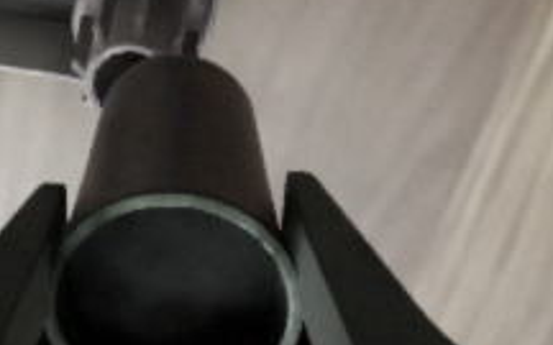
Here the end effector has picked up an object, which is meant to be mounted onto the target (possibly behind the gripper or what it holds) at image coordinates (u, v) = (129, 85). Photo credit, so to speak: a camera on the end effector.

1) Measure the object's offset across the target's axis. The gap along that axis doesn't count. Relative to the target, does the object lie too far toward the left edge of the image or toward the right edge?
It lies too far toward the right edge.
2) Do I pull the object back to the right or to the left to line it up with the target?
left
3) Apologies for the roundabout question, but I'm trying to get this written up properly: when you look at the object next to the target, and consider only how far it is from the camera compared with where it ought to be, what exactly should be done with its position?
Move it closer to the camera
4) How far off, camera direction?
2 mm too far from the camera.
